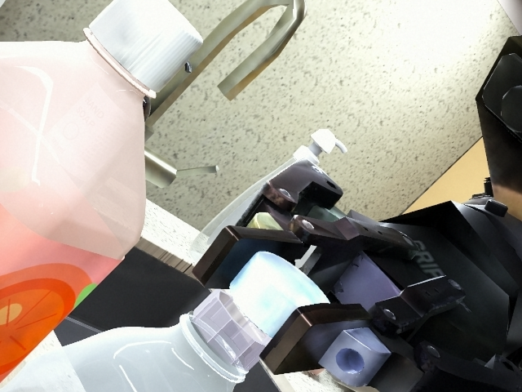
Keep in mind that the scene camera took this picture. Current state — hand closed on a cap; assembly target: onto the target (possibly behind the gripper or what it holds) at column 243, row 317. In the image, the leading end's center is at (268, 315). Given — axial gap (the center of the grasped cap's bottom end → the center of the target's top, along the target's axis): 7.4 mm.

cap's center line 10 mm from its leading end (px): (287, 292)
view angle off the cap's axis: 71°
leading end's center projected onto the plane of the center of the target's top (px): (252, 331)
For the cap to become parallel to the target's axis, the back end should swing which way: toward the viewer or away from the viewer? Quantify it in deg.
7° away
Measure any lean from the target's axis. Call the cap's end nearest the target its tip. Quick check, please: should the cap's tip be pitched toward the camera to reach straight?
Yes
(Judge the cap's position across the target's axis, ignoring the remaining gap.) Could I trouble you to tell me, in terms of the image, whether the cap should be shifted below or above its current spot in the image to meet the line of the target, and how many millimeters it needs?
Above, 5.1 mm
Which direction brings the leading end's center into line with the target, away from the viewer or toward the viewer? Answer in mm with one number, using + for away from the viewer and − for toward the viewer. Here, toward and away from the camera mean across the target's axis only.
+3.8
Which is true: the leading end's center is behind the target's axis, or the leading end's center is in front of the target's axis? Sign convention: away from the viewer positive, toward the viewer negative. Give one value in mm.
-3.8
